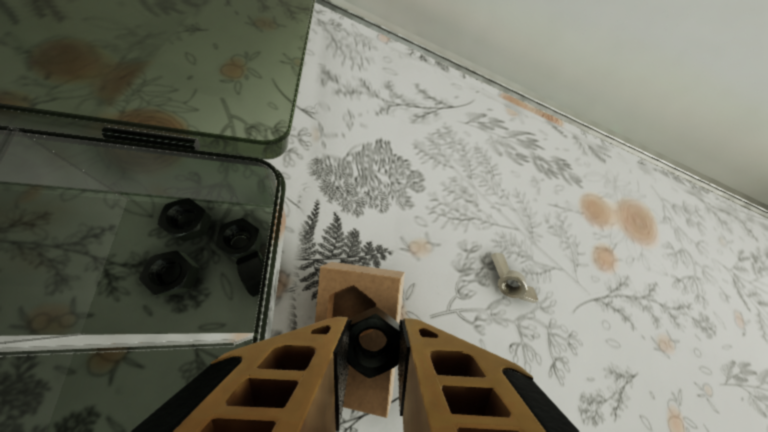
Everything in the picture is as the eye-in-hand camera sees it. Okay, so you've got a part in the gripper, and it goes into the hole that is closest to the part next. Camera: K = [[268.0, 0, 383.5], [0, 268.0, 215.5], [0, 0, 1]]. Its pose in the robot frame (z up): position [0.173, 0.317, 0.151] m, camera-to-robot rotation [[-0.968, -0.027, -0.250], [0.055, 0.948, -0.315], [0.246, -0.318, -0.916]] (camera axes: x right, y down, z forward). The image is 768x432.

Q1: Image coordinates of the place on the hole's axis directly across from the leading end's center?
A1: [342, 322]
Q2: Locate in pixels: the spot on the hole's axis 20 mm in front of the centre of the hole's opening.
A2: [331, 334]
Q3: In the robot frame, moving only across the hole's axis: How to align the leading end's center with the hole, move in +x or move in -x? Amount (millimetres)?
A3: +x, 10.4 mm
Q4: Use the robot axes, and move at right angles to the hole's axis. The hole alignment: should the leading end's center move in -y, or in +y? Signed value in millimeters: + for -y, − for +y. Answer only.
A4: 4.7
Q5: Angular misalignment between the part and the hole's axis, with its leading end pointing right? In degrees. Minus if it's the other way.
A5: -12
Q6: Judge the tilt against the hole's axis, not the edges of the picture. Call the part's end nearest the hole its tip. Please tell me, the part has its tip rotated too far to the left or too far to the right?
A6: Too far to the left.
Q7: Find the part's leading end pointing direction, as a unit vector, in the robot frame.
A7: [-0.24, -0.23, -0.94]
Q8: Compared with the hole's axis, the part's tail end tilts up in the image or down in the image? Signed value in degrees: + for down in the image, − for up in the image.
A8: -5
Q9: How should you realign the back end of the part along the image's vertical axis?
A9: Tilt it down
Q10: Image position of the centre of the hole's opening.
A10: [350, 312]
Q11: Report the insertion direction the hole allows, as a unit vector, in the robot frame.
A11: [-0.43, -0.29, -0.86]
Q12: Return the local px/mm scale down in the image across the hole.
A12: 2.5
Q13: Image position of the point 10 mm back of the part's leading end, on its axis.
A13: [372, 346]
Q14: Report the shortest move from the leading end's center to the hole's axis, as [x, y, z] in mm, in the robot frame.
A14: [10.4, -4.7, -3.7]
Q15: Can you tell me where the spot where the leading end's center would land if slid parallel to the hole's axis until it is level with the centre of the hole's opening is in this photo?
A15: [379, 324]
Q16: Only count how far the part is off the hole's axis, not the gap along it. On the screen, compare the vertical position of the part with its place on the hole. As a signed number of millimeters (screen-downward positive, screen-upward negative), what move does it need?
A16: -3.6 mm
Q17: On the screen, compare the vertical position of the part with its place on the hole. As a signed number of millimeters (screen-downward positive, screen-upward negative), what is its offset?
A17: +3.6 mm
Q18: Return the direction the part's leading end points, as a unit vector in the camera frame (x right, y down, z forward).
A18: [-0.01, 0.09, 1.00]
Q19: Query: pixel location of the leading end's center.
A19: [373, 334]
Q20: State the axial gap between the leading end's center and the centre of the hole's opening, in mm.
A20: 9.8 mm
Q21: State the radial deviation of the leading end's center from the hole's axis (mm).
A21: 12.0 mm
